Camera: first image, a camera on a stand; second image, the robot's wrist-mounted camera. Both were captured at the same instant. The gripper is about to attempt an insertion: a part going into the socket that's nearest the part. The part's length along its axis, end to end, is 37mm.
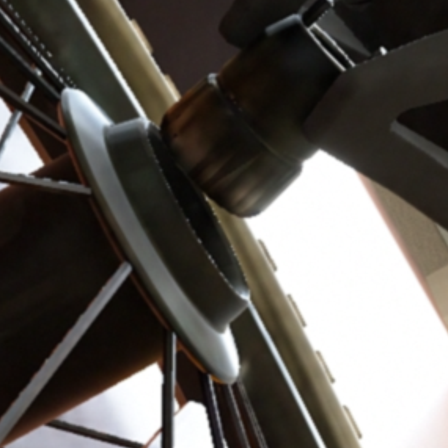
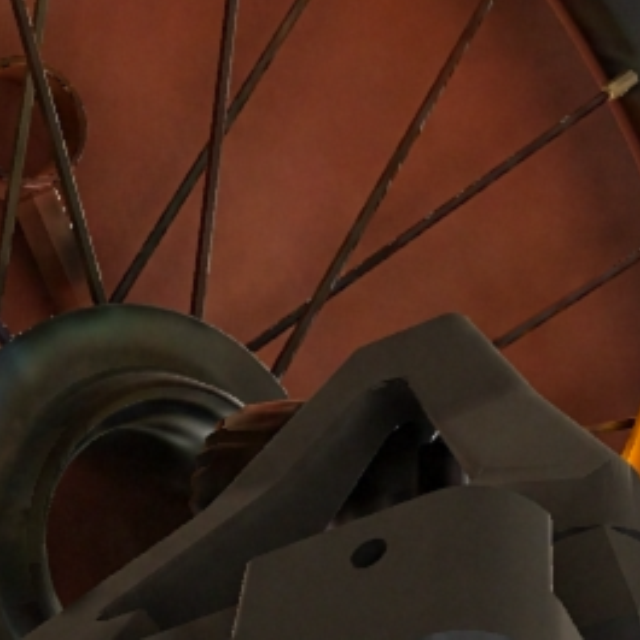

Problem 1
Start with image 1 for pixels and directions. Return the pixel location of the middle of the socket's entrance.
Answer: (197,210)
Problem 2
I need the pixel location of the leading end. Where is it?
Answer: (203,173)
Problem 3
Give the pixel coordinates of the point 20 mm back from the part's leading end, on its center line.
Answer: (285,94)
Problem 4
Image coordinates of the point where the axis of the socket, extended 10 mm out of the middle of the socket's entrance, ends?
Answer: (247,182)
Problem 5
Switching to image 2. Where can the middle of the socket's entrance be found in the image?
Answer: (176,534)
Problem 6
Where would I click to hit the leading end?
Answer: (247,504)
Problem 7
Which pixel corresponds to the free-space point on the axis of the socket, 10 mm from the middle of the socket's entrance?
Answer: (221,530)
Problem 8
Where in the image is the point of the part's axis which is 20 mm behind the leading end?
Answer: (378,488)
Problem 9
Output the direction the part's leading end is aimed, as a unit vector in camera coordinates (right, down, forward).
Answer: [-0.83, 0.19, 0.52]
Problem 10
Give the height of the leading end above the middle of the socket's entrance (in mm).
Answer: 4.8
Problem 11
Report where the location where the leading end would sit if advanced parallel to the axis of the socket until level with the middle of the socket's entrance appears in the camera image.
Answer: (226,506)
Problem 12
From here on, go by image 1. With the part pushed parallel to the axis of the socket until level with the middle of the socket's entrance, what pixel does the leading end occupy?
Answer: (179,186)
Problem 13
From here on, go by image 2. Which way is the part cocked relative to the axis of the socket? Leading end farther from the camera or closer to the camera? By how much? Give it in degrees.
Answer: 16° closer
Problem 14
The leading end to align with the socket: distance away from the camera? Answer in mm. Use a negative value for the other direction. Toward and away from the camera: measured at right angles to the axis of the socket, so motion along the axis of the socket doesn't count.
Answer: -7.3
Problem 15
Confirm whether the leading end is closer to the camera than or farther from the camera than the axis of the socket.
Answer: Farther
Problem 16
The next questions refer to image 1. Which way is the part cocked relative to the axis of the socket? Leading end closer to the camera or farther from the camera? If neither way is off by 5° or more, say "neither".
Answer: Farther
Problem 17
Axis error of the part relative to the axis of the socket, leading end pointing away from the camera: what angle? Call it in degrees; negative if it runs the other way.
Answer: 8
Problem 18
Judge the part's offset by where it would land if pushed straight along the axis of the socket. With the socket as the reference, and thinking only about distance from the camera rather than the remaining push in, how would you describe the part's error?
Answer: Closer to the camera than the target
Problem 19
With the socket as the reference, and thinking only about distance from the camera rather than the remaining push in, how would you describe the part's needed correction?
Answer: Further from the camera
